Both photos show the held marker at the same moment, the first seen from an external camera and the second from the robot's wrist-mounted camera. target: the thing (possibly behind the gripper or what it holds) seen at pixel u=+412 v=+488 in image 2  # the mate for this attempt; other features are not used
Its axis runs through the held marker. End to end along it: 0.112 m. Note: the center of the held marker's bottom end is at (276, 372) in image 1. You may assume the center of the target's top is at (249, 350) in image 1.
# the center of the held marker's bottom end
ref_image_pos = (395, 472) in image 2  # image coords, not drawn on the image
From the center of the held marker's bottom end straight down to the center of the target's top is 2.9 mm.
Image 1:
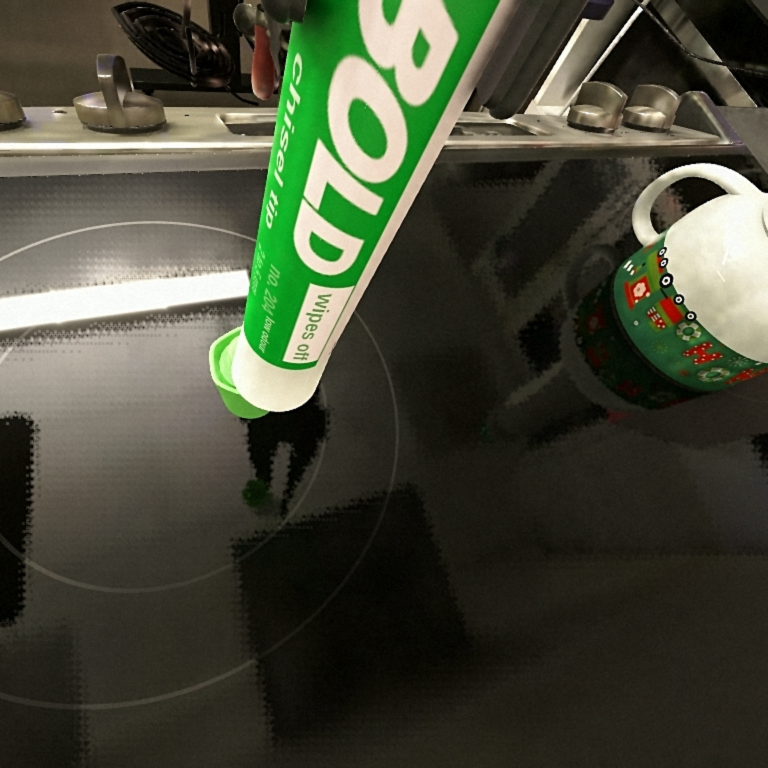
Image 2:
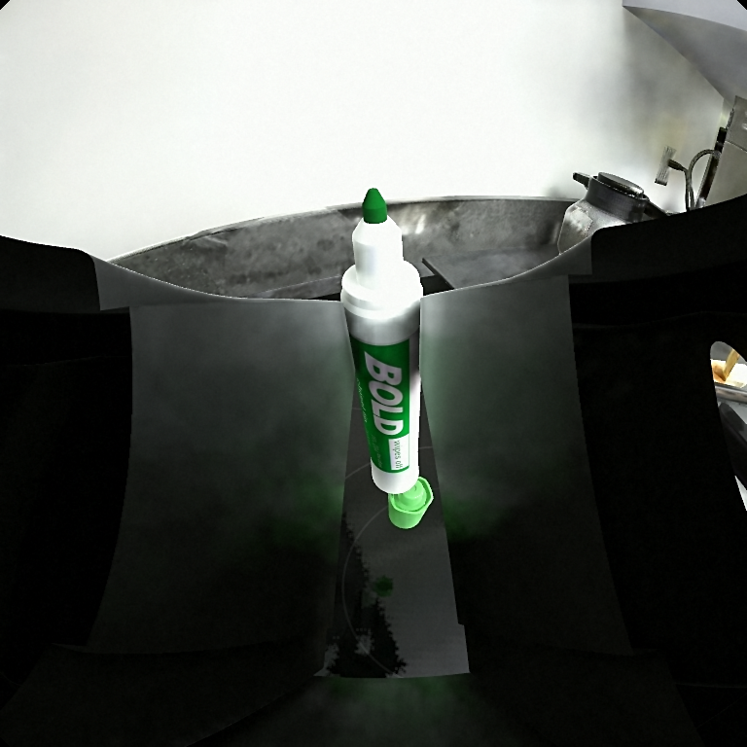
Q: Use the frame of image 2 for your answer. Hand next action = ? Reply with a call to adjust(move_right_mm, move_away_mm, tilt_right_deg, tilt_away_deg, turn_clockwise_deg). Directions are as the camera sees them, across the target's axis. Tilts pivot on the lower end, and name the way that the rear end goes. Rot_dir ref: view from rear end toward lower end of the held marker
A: adjust(8.0, -4.1, 5, 5, 0)
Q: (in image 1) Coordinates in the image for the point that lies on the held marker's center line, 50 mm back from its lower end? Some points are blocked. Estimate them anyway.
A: (336, 199)
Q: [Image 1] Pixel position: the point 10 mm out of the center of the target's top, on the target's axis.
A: (248, 330)
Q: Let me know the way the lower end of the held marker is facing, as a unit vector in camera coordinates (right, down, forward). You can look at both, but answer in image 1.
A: [-0.36, 0.42, 0.83]
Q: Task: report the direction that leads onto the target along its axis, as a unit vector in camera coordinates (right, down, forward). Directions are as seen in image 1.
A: [-0.26, 0.37, 0.89]
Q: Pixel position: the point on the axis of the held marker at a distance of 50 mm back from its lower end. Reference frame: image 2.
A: (390, 401)
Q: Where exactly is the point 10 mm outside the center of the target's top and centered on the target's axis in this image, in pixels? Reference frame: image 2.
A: (414, 476)
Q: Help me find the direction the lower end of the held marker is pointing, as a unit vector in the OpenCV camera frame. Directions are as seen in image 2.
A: [0.08, 0.64, 0.76]
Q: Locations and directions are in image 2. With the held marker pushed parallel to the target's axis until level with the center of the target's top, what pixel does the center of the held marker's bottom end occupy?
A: (394, 475)
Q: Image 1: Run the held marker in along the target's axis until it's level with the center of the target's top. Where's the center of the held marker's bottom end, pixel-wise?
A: (275, 377)
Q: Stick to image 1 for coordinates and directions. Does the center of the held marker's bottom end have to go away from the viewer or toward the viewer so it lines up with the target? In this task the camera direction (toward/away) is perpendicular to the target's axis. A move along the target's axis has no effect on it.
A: Away
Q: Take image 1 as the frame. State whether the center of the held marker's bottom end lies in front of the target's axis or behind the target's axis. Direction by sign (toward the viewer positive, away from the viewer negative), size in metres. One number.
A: 0.007
